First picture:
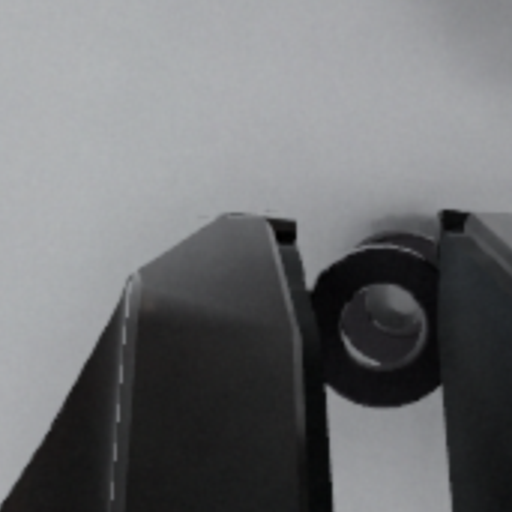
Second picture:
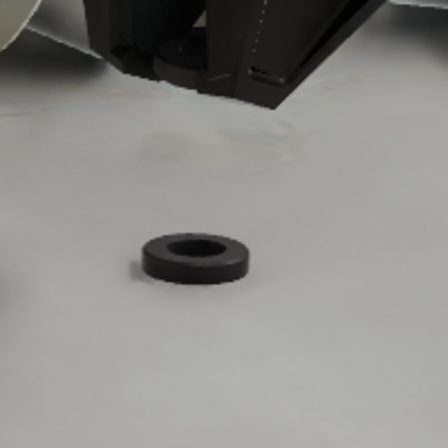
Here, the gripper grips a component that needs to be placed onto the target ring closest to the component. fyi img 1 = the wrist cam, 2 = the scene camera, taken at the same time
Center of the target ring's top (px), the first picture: x=403, y=301
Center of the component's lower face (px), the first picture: x=380, y=323
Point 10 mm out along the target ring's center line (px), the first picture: x=431, y=340
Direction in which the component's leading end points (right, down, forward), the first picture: [0.01, 0.05, 1.00]
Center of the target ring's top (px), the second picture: x=195, y=247
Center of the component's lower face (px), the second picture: x=209, y=69
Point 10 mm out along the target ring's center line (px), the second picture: x=199, y=137
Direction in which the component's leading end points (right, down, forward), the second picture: [0.01, 0.88, 0.47]
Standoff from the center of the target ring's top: 18 mm
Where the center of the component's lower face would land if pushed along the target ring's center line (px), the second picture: x=203, y=267
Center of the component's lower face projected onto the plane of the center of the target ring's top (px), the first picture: x=337, y=256

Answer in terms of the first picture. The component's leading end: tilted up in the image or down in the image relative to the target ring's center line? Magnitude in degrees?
7.0 degrees down

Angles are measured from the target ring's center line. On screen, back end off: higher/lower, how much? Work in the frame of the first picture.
Higher, 7.0°

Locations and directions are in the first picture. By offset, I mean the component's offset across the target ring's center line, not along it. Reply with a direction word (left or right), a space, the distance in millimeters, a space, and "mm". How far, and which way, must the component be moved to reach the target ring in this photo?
right 5 mm

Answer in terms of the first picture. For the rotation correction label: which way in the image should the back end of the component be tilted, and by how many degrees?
Right, 4.9°

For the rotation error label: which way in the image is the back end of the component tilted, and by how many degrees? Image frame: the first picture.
Left, 4.9°

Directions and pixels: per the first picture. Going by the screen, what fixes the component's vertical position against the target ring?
Bring it lower

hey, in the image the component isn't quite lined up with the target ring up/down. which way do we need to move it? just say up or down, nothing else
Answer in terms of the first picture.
down
